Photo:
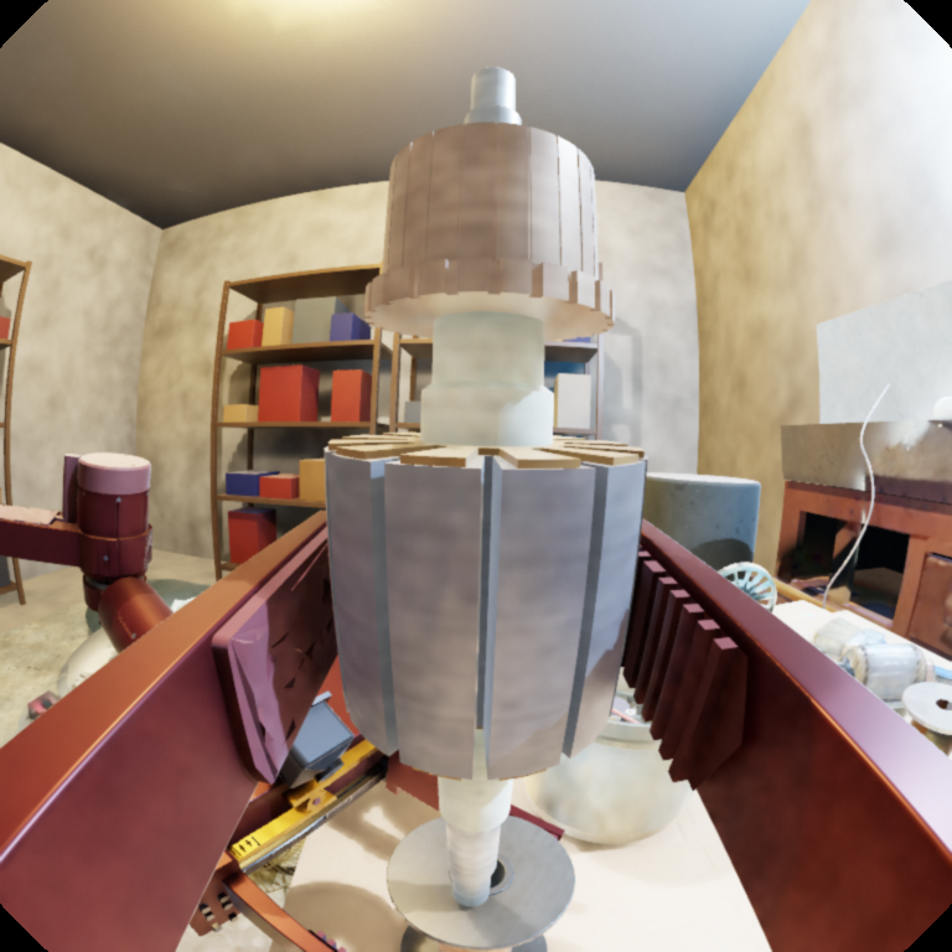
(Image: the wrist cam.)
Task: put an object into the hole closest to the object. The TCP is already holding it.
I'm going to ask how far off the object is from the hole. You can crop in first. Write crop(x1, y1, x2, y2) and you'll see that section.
crop(400, 792, 560, 952)
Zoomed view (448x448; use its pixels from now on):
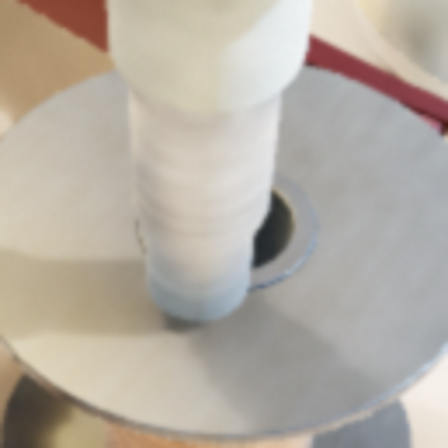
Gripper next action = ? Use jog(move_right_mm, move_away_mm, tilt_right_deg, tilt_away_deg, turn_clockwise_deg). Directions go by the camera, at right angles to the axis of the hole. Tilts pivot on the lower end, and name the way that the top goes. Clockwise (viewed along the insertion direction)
jog(2.5, 9.9, 0, 5, 0)
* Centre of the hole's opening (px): (227,222)
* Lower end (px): (197,285)
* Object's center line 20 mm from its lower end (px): (201,194)
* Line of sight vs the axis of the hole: 35°
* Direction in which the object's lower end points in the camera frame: [-0.02, 0.99, 0.15]
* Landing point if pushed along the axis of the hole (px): (197,291)
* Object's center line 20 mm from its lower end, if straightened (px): (203,180)
